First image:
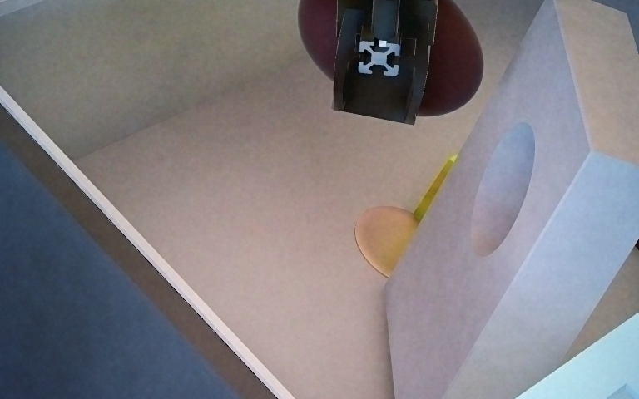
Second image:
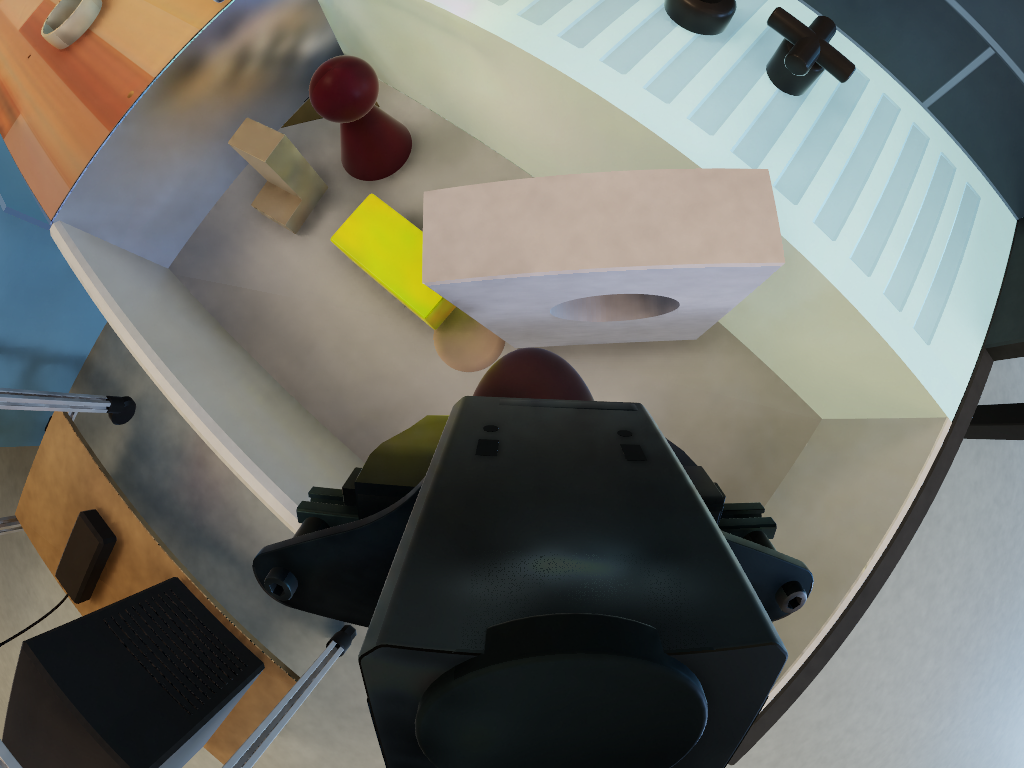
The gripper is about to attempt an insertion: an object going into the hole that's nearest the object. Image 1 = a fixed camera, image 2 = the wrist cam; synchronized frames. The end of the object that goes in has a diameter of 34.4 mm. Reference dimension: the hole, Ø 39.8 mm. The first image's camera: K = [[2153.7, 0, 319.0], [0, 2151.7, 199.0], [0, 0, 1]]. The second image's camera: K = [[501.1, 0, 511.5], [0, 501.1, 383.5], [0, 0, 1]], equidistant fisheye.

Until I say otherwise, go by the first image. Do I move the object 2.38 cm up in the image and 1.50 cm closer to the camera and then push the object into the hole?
Not yet. That move goes the wrong way. Swing the object's rear end 11.7 degrees down in the image and 9.4 degrees farther from the camera, pivoting on its leading end. Move the object 2.38 cm down in the image and 1.50 cm closer to the camera. Then push it straight in.
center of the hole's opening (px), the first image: (502, 189)
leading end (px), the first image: (472, 90)
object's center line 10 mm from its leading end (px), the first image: (445, 73)
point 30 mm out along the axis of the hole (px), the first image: (405, 156)
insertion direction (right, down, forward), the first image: [0.92, 0.30, 0.26]
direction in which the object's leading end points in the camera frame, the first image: [0.78, 0.46, 0.41]
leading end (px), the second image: (529, 350)
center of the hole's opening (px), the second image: (614, 309)
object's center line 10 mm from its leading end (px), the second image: (531, 384)
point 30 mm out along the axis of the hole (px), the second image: (620, 408)
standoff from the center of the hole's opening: 1.32 cm
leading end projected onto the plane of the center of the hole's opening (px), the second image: (528, 304)
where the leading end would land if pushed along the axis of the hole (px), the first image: (513, 104)
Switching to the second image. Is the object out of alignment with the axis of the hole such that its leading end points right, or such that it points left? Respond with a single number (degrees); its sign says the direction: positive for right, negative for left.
-1.5
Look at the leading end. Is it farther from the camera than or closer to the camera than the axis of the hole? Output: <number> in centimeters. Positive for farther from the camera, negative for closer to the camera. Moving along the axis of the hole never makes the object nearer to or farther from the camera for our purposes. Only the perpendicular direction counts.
-1.19
